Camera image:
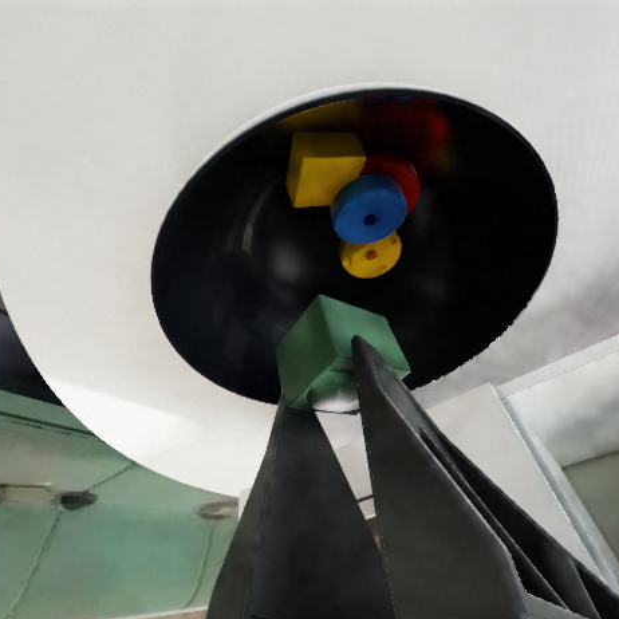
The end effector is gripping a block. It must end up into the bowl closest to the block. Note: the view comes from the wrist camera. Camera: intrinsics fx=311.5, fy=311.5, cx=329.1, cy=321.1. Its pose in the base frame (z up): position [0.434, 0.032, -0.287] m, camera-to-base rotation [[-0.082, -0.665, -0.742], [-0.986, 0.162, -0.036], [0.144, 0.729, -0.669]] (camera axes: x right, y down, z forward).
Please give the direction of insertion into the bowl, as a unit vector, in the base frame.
[0.00, 0.00, -1.00]
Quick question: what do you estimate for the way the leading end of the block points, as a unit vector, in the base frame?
[0.02, 0.09, -1.00]
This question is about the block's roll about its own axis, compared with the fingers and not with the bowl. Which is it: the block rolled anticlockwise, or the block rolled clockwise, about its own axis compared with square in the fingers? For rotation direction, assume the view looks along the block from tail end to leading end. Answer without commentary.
Anticlockwise
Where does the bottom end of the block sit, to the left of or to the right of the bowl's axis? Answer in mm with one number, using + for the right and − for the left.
-15
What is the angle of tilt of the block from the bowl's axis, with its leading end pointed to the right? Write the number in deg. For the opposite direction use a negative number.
-5
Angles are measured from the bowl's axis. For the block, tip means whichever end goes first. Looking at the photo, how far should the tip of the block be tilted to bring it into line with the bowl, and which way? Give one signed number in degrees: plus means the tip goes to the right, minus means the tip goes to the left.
5°
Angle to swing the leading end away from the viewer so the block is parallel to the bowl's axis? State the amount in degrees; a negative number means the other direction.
2
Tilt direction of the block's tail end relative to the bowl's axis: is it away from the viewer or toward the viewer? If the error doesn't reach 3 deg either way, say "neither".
neither
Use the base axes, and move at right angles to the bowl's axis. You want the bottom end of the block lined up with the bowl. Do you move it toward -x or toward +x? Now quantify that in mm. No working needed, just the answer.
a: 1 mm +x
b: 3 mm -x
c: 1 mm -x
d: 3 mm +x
d
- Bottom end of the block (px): [330, 332]
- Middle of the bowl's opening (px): [360, 317]
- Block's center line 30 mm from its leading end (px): [348, 389]
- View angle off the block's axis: 52 deg
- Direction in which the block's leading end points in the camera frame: [-0.23, -0.73, 0.64]
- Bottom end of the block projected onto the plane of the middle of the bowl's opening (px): [329, 326]
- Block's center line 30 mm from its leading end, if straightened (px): [341, 390]
